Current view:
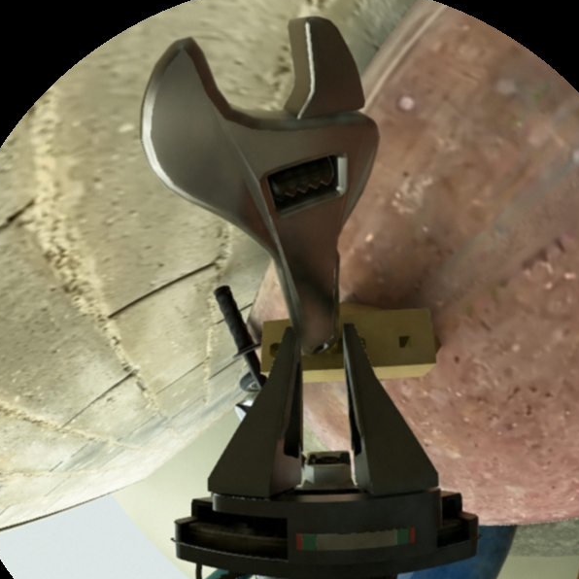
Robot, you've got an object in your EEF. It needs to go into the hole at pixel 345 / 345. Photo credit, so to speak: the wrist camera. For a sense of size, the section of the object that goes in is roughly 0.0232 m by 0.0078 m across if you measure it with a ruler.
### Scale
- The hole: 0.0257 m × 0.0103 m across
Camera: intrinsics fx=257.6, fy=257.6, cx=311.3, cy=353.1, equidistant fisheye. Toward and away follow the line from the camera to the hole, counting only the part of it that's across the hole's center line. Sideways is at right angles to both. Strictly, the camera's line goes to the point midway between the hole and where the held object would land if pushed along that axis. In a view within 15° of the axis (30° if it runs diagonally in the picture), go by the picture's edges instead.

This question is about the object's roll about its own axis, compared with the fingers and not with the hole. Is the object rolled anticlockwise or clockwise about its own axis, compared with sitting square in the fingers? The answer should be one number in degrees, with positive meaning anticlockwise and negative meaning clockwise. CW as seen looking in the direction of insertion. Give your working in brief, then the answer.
Across its leading end, its midline runs from (314, 352) to (327, 345)
Square in the fingers, that would run from (313, 349) to (328, 348)
So it's rolled about 23° anticlockwise
So: 23
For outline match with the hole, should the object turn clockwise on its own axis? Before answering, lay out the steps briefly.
Across its leading end, its midline runs from (314, 352) to (327, 345)
Matched to the hole, that would run from (313, 349) to (328, 348)
So it's rolled about 25° anticlockwise
So: Yes
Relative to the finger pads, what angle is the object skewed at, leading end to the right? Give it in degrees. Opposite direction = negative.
-1
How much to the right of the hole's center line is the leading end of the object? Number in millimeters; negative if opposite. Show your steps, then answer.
Leading end at (320, 349), hole at (345, 345)
Gap along the axis ≈ 1.1 mm
Pushed straight in, it lands at (321, 349)
Its miss has a component of 23.5 px to the left
Scale that way ≈ 1.59 px/mm
Offset = 23.5 / 1.59 = 14.8 mm
So: -14.8
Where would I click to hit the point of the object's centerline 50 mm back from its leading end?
(315, 315)
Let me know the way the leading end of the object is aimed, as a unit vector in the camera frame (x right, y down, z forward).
[0.08, 0.28, 0.96]
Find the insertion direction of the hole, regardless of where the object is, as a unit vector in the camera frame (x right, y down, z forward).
[0.22, 0.26, 0.94]
